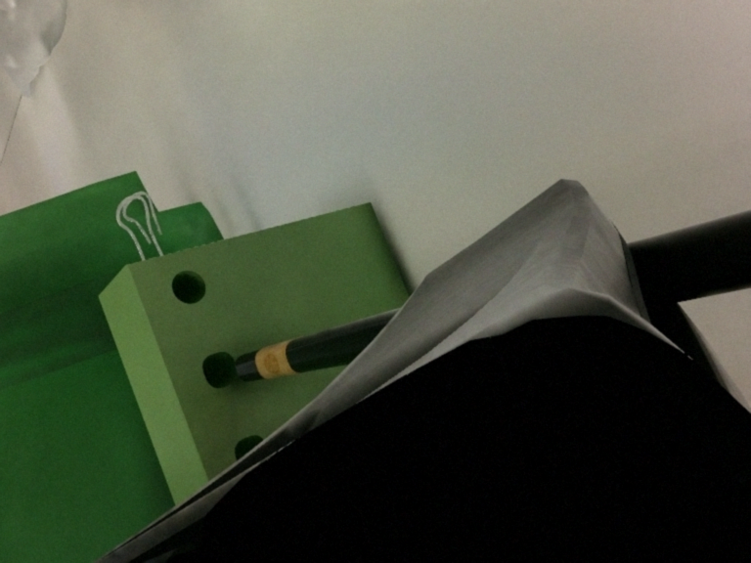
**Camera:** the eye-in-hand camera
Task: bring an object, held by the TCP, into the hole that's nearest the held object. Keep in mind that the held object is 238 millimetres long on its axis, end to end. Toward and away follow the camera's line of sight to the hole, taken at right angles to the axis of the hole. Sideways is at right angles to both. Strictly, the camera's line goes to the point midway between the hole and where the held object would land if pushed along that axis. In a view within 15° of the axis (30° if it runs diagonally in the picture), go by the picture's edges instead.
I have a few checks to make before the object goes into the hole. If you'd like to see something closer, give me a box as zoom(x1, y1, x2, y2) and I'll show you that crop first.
zoom(170, 280, 310, 420)
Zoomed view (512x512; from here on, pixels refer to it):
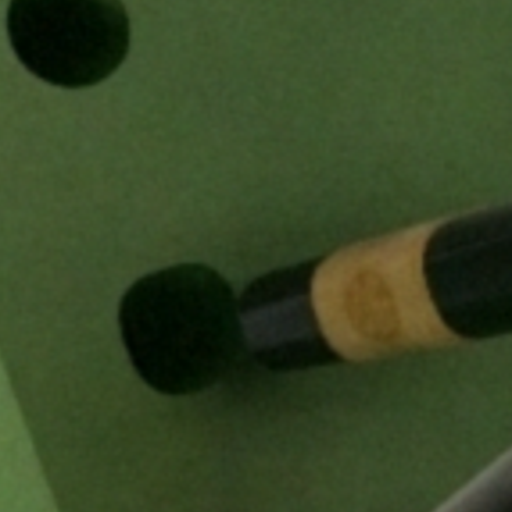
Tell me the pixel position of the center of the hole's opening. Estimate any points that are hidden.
(184, 328)
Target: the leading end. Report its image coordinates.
(285, 319)
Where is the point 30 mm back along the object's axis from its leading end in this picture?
(440, 283)
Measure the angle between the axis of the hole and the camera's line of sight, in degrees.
23°
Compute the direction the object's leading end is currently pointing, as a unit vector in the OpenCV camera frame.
[-0.44, 0.17, 0.88]
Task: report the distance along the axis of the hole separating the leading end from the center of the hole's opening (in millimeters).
2 mm
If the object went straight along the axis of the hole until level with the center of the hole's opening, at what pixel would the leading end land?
(275, 324)
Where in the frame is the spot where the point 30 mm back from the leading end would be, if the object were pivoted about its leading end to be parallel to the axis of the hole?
(486, 224)
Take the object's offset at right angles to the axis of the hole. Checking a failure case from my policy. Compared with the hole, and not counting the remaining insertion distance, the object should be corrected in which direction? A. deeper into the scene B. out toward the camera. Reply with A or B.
B
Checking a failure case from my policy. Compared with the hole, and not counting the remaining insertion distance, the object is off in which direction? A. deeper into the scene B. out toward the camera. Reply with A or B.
A
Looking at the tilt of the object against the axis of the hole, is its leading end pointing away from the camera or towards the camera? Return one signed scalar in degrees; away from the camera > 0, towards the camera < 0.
+8
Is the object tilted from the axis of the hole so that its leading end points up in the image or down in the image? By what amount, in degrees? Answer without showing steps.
up, 4°
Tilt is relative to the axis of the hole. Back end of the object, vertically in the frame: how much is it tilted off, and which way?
4°, down
